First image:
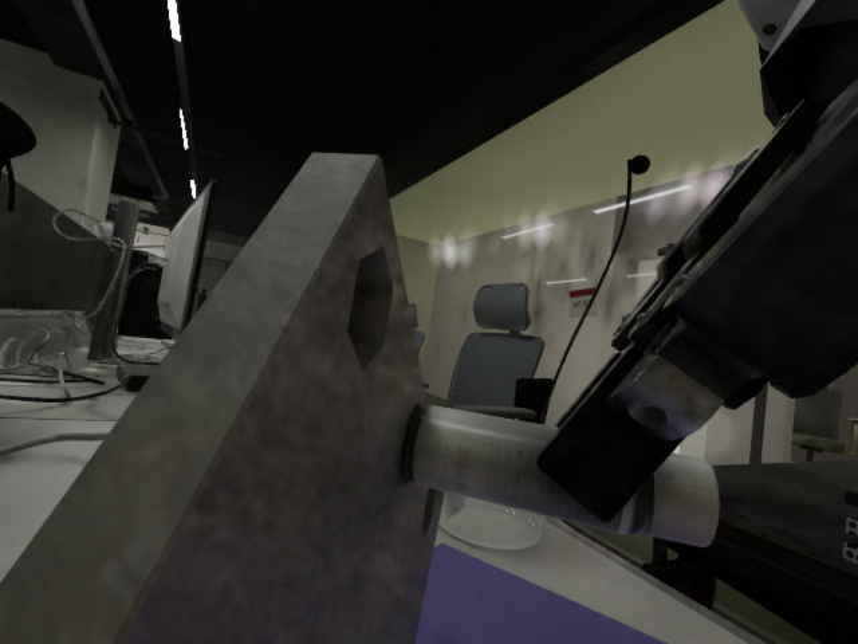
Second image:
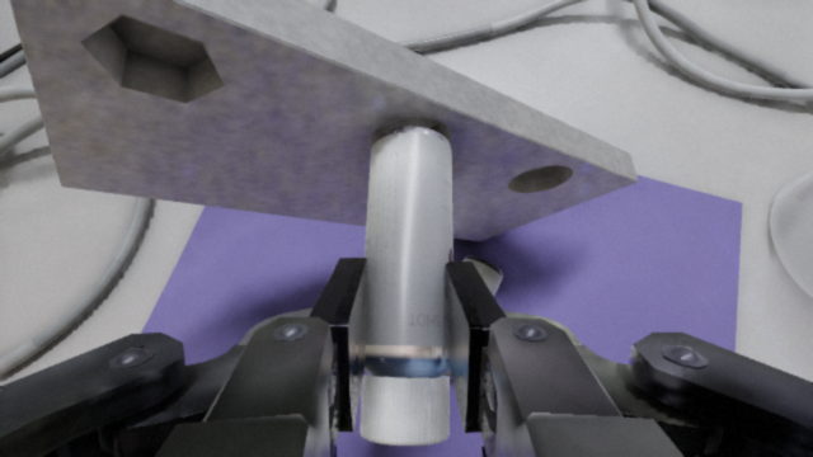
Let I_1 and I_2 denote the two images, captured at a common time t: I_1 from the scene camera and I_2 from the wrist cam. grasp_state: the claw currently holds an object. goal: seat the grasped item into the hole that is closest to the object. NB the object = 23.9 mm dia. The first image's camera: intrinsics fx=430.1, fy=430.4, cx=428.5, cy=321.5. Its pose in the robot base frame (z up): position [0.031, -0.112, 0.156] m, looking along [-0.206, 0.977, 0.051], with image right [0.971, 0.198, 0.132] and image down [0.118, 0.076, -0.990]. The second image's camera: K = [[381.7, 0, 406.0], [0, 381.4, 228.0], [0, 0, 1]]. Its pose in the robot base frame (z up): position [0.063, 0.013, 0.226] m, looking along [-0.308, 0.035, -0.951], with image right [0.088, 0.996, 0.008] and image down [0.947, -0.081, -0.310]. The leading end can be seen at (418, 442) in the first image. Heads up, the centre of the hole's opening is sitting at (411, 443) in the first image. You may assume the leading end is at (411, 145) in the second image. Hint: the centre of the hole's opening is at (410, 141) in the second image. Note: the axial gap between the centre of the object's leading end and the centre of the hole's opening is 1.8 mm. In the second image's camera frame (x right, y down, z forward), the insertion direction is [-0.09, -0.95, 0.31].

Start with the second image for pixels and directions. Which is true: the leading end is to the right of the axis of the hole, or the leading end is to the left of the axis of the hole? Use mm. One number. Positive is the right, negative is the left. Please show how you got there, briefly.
Leading end at (411, 145), hole at (410, 141)
Gap along the axis ≈ 1.8 mm
Pushed straight in, it lands at (410, 140)
Its miss has a component of 0.7 px to the right
Scale that way ≈ 3.32 px/mm
Offset = 0.7 / 3.32 = 0.2 mm
=> 0.2
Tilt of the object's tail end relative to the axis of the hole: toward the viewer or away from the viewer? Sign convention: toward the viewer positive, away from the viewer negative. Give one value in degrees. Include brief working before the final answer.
If it were straight, the object would be seen about 60° from end-on
It's seen about 60° from end-on
Its tail end leans 60 - 60 = 0°
=> 0
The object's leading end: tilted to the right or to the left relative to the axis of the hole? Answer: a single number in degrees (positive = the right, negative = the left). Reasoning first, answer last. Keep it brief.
Leading end at (411, 145)
50 mm back along its center line: (407, 316)
If it were straight, that would be at (429, 315)
The difference has a component of 21.8 px to the left
At about 3.87 px/mm, that's 21.8 / 3.87 = 5.6 mm
Its tail end leans asin(5.6 / 50) = 6° that way, so its leading end points to the right
=> 6
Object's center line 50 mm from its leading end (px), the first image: (589, 478)
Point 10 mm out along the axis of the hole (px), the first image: (443, 449)
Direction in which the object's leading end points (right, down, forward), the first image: [-0.94, -0.11, 0.32]
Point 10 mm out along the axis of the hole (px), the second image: (413, 171)
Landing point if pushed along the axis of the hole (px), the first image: (412, 441)
